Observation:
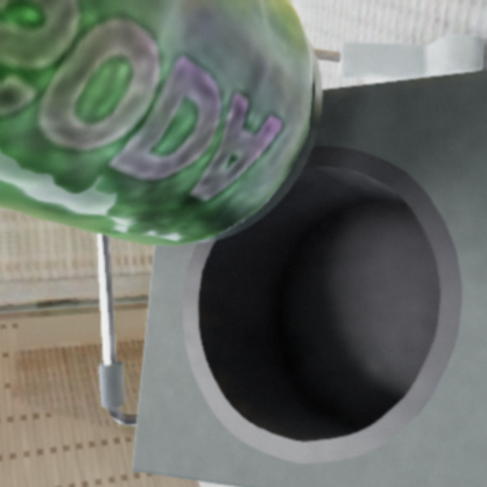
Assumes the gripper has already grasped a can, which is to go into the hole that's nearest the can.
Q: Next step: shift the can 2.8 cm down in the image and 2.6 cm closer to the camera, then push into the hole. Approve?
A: Yes. It's already straight, so go ahead.
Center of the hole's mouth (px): (309, 300)
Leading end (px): (209, 117)
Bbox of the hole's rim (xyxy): [198, 166, 440, 441]
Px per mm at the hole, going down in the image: 4.7
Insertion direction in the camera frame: [0.39, 0.14, 0.91]
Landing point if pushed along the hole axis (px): (260, 144)
